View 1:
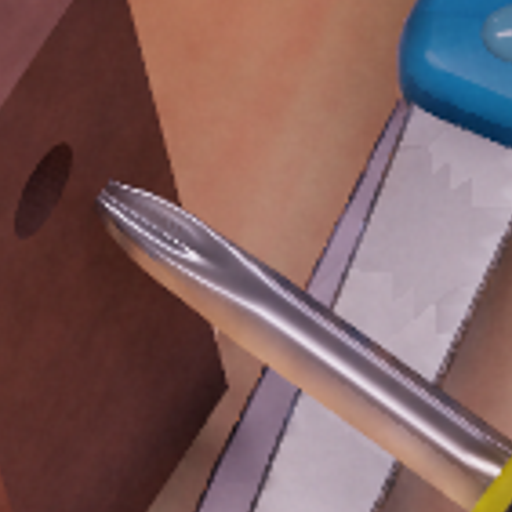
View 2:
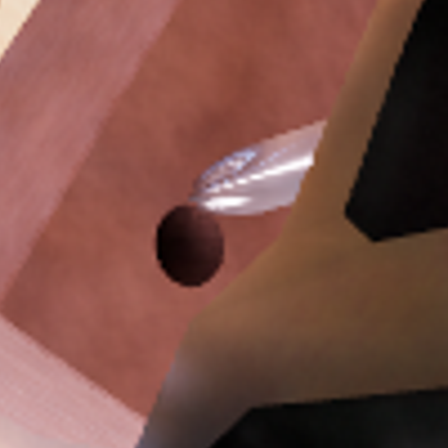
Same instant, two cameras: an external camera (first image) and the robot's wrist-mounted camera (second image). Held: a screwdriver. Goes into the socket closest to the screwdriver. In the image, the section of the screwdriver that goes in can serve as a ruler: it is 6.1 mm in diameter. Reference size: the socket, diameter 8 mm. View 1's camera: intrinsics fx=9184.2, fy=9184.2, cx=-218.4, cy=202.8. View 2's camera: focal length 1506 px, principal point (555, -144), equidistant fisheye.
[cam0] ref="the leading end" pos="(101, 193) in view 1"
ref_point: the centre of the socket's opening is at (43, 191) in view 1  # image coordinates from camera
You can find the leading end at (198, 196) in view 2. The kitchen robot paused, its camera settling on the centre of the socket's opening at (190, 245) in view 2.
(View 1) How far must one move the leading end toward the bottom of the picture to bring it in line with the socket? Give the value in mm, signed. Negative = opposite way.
1.8
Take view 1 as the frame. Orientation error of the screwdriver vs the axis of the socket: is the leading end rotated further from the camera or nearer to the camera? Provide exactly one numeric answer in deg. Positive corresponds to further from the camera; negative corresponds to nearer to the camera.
-13
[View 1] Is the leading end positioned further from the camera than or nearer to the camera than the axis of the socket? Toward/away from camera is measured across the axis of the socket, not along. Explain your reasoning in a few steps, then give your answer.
View 1: leading end at (101, 193), socket at (43, 191)
View 2: leading end at (198, 196), socket at (190, 245)
Let g be the gap along the axis, d the offset away from view 1's camera, and s the offset downward in view 1
s ≈ -1.8 mm
In view 1 it looks 4.0 mm out along the axis: 0.94 g + 0.34 d = 4.0
In view 2 it looks -4.6 mm across the axis (down is positive): -0.96 d + 0.27 s = -4.6
Solving: g = 2.7 mm, d = 4.3 mm
Final answer: further
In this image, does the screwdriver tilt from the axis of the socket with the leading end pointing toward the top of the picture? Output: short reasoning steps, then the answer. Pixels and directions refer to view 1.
Leading end at (101, 193)
30 mm back along its center line: (426, 432)
If it were straight, that would be at (446, 367)
The difference has a component of 67.3 px toward the bottom of the picture
At about 13.57 px/mm, that's 67.3 / 13.57 = 5.0 mm
Its back end leans asin(5.0 / 30) = 10° that way, so its leading end points toward the top of the picture
Final answer: yes
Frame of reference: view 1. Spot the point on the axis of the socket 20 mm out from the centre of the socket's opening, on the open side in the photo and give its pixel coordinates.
(272, 306)
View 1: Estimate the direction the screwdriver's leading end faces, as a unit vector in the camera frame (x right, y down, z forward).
[-0.80, -0.59, 0.14]
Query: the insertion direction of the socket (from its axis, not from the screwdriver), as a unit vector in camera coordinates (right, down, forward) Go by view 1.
[-0.83, -0.42, 0.36]
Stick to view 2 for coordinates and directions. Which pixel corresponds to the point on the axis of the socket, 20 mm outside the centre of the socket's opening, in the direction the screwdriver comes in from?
(320, 239)
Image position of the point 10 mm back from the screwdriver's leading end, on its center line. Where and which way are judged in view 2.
(277, 172)
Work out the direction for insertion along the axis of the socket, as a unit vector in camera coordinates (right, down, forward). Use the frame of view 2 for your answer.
[-0.73, 0.22, 0.65]
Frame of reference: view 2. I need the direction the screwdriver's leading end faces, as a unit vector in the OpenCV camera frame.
[-0.84, 0.35, 0.42]
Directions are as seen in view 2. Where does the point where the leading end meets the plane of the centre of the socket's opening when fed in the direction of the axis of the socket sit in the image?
(182, 197)
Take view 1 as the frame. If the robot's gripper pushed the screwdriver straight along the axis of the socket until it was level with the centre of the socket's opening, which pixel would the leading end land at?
(71, 178)
